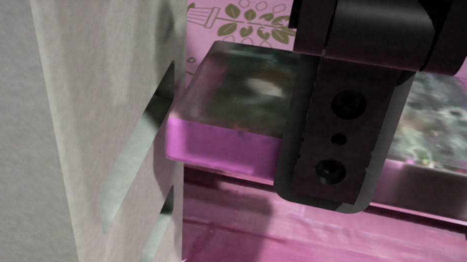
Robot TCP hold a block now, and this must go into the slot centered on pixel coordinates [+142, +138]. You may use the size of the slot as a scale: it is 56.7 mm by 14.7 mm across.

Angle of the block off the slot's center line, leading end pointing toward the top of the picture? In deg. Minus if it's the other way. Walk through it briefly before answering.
Leading end at (189,92)
50 mm back along its center line: (365,124)
If it were straight, that would be at (366,122)
The difference has a component of 1.7 px toward the bottom of the picture
At about 3.7 px/mm, that's 1.7 / 3.7 = 0.5 mm
Its tail end leans asin(0.5 / 50) = 1° that way, so its leading end points toward the top of the picture
Answer: 1
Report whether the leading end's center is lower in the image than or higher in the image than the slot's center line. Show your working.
Leading end at (189,92), slot at (142,138)
Gap along the axis ≈ 4.3 mm
Pushed straight in, it lands at (175,89)
Its miss has a component of 53.3 px toward the top of the picture
Scale that way ≈ 3.64 px/mm
Offset = 53.3 / 3.64 = 14.6 mm
Answer: Higher
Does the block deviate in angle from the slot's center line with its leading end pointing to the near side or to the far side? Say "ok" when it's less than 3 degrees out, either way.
ok
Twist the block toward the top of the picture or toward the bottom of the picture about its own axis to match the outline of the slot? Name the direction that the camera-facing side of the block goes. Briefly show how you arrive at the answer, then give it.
Across its leading end, its midline runs from (188,112) to (191,71)
Matched to the slot, that would run from (188,110) to (190,73)
So it's rolled about 9° toward the top of the picture
Answer: Down
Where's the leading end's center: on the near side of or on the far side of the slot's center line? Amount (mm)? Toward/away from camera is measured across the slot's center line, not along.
Far side, 26.3 mm
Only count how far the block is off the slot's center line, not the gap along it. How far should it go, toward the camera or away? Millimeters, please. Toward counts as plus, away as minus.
+26.3 mm
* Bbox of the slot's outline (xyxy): [97, 56, 174, 238]
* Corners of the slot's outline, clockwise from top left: (174,56), (174,98), (103,238), (97,194)
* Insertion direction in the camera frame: [-0.95, -0.20, 0.25]
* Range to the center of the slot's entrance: 14.1 cm
